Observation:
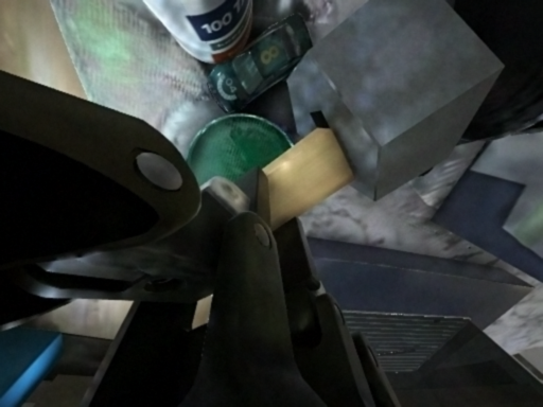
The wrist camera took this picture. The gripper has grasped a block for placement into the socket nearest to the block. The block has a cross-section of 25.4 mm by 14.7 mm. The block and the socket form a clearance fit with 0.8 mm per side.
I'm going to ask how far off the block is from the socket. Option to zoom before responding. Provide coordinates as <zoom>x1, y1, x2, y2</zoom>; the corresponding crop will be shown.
<zoom>230, 50, 410, 230</zoom>
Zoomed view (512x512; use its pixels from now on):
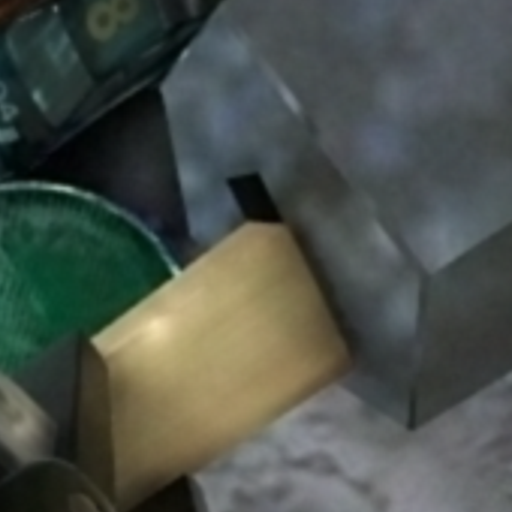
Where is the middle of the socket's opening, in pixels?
(277, 251)
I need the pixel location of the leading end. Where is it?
(303, 292)
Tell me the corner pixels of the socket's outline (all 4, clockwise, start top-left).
(224, 179), (259, 172), (333, 326), (291, 308)
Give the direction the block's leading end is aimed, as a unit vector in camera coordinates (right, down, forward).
[0.81, -0.56, -0.17]
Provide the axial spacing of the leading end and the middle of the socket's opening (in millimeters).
1.7 mm
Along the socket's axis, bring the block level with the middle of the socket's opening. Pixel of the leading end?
(313, 285)
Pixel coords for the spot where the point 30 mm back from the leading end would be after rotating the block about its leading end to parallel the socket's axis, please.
(146, 399)
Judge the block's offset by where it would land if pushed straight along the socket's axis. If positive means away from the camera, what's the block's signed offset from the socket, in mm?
-5.6 mm
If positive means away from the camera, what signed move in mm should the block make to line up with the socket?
+5.6 mm
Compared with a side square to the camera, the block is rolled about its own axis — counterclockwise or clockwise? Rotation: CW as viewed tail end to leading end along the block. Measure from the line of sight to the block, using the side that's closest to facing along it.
Clockwise
